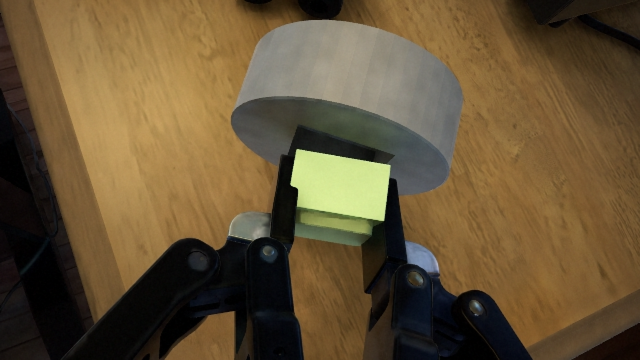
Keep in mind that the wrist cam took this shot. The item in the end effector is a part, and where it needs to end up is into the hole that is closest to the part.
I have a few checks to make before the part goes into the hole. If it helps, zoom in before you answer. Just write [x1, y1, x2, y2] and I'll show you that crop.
[250, 40, 510, 300]
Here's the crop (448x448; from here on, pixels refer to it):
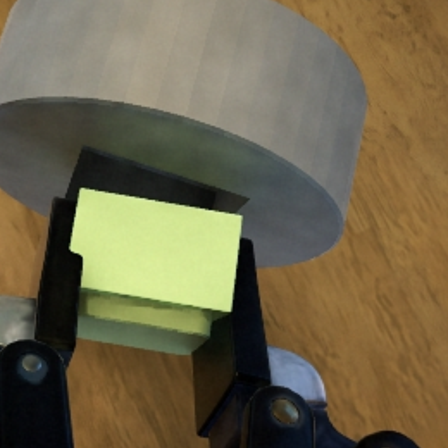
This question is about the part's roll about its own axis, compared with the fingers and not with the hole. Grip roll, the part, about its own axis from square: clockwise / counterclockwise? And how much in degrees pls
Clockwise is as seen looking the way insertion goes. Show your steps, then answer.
Across its leading end, its midline runs from [77, 212] to [226, 238]
Square in the fingers, that would run from [78, 209] to [223, 241]
So it's rolled about 8° counterclockwise
=> Counterclockwise, 8 degrees
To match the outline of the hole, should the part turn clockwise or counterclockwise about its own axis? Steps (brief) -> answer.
Across its leading end, its midline runs from [77, 212] to [226, 238]
Matched to the hole, that would run from [78, 210] to [224, 240]
So it's rolled about 5° counterclockwise
=> Clockwise
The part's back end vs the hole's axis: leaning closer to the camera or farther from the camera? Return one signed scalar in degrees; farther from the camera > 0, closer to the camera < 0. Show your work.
If it were straight, the part would be seen about 71° from end-on
It's seen about 72° from end-on
Its back end leans 72 - 71 = 1° farther from the camera, so its leading end points closer to the camera
=> 1
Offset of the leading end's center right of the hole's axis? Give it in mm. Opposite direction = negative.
2.1
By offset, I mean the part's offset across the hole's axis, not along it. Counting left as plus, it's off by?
-2.1 mm
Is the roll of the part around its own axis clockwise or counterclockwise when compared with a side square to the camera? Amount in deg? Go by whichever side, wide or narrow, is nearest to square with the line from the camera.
Clockwise, 4 degrees
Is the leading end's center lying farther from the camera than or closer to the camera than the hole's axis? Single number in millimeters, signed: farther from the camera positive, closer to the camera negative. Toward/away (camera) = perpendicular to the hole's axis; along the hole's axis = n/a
-13.8
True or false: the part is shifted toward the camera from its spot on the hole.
True
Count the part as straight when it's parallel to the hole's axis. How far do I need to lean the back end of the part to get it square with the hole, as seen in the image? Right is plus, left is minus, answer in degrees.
-6°
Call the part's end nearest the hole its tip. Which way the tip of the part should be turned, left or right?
It should be turned to the right.
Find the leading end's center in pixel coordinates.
[152, 225]
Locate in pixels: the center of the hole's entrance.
[149, 199]
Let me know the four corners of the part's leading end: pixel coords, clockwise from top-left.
[80, 187], [243, 215], [212, 257], [75, 233]
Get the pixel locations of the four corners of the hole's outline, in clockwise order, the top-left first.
[83, 144], [250, 198], [203, 243], [63, 199]
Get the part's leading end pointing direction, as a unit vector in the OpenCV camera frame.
[0.15, -0.95, 0.28]
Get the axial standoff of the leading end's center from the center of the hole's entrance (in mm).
10.8 mm
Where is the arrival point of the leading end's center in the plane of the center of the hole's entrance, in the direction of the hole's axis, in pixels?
[164, 179]
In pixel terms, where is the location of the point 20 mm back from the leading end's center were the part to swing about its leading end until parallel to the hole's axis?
[128, 315]
